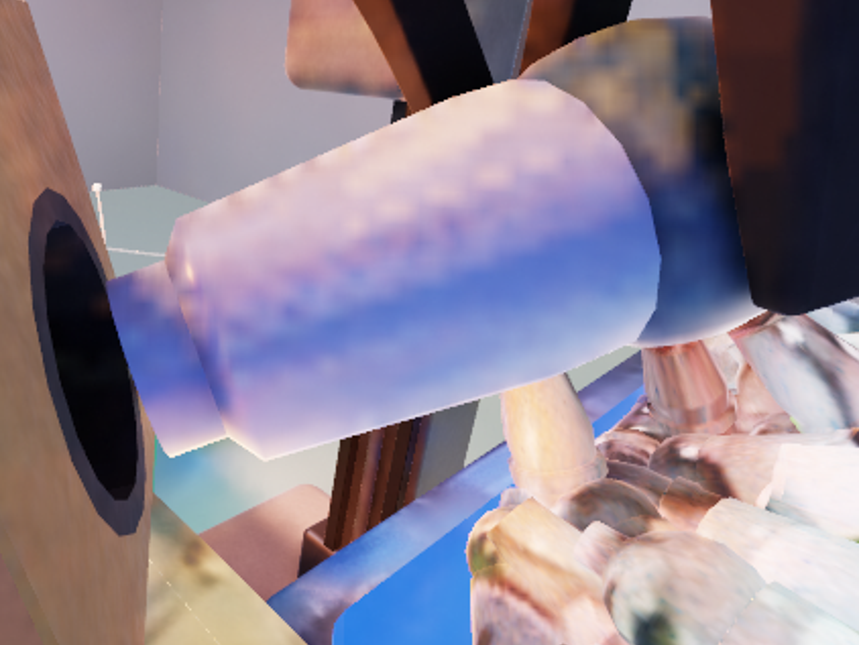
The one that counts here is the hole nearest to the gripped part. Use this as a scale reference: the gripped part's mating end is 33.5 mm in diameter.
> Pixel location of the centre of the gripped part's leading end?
[139, 367]
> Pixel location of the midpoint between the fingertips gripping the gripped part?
[634, 257]
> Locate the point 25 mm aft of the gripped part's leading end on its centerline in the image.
[338, 295]
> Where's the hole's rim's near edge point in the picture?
[55, 364]
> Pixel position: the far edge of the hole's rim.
[124, 352]
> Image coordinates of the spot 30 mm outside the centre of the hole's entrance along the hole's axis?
[340, 298]
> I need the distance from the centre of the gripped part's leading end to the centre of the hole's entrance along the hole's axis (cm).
0.51
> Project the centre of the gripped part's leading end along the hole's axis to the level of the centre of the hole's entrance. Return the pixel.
[98, 377]
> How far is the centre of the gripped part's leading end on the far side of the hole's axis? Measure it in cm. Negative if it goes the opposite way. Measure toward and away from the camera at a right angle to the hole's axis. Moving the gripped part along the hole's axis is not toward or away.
-0.19
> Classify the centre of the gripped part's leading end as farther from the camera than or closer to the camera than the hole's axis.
closer
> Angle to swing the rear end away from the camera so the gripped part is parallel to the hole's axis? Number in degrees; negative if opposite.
-4.8
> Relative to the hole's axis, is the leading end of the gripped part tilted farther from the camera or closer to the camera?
closer
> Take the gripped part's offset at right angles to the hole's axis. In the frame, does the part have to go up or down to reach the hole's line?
It has to go up in the frame.
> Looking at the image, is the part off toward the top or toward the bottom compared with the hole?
It's off toward the bottom of the image.
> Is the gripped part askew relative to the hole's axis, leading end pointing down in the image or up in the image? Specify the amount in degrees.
6.4° down
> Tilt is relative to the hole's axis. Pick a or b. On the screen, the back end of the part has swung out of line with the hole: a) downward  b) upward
b
